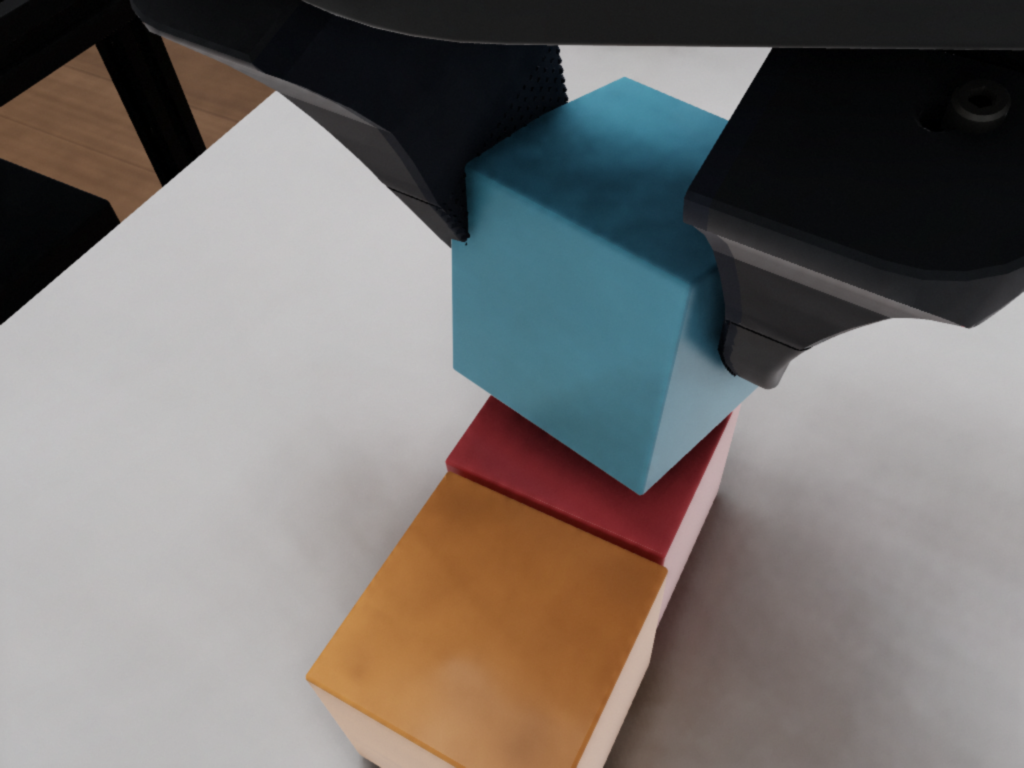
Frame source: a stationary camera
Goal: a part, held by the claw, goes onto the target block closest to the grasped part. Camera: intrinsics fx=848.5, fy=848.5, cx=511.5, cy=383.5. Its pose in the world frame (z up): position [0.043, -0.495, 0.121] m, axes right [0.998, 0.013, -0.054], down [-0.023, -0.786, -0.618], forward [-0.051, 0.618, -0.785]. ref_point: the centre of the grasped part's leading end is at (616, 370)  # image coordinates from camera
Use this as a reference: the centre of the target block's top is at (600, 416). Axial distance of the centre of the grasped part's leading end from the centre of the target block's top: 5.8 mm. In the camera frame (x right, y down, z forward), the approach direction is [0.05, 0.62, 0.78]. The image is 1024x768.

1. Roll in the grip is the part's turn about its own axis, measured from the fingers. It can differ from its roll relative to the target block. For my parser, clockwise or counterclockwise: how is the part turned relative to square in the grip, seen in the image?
clockwise

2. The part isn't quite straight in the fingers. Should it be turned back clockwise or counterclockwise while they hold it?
It should be turned back counterclockwise, 10 degrees.

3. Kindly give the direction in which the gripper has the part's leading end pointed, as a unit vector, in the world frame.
[-0.09, -0.14, -0.99]

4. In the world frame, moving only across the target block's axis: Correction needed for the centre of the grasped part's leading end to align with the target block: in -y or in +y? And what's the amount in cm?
-y, 0.57 cm

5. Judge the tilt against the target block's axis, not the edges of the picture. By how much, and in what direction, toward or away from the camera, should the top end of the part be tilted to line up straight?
9° toward the camera

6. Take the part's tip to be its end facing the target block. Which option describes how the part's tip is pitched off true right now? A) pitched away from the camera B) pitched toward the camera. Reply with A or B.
B

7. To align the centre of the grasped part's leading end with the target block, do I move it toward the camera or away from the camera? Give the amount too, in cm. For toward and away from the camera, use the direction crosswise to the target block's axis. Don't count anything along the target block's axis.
toward, 0.59 cm

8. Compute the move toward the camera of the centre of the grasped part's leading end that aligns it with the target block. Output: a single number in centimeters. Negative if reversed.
+0.59

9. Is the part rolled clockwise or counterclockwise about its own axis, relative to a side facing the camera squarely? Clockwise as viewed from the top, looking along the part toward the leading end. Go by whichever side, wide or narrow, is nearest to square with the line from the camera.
clockwise

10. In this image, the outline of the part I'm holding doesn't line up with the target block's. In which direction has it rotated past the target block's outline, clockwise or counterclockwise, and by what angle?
Clockwise, 14°.

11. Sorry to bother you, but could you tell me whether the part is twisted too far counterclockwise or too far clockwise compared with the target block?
Clockwise

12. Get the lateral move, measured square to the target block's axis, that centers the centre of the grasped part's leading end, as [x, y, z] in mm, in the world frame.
[-2.8, -5.7, 0.0]

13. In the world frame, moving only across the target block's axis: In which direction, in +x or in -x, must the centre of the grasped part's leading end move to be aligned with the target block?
-x

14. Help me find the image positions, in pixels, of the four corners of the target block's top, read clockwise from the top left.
(549, 304), (751, 374), (665, 559), (442, 461)

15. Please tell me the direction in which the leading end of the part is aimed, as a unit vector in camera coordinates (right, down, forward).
[-0.04, 0.72, 0.69]

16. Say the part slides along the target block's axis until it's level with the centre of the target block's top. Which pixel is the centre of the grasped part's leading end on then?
(614, 390)

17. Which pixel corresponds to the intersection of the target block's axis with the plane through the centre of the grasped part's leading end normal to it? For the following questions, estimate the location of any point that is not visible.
(601, 396)
